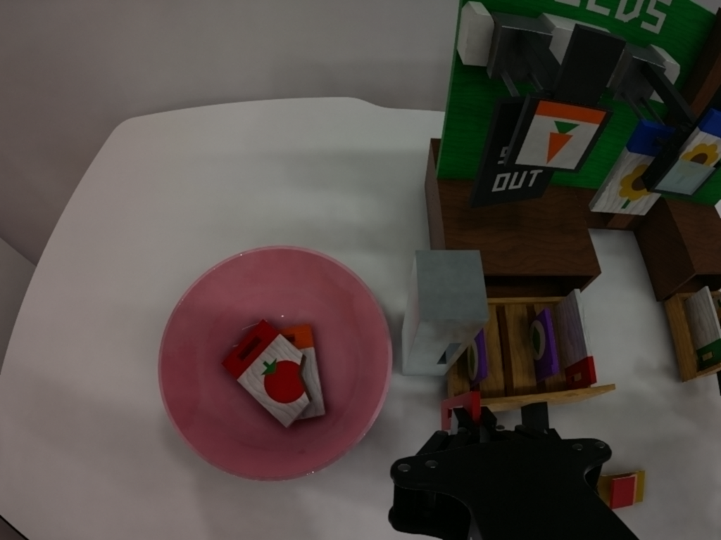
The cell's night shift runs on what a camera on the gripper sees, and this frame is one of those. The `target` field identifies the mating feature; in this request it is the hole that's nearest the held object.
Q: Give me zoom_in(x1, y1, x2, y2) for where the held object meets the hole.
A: zoom_in(400, 320, 510, 430)
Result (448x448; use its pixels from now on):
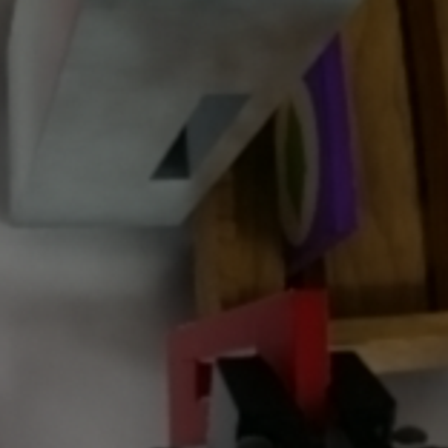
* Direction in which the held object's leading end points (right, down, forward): [0.03, -0.89, 0.45]
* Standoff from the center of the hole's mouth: 26.0 mm
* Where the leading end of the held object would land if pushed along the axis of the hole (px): x=228, y=138
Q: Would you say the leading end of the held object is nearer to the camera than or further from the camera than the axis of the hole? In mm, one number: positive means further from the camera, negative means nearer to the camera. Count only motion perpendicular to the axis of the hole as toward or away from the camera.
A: -0.4
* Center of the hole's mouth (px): x=195, y=141
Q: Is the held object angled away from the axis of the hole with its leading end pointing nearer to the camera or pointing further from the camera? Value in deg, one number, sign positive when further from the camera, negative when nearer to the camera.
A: -1
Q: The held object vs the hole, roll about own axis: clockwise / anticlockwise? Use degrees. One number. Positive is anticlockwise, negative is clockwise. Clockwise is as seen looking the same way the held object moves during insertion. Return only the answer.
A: -10
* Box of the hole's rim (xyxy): [147, 92, 254, 180]
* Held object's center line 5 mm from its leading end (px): x=239, y=346
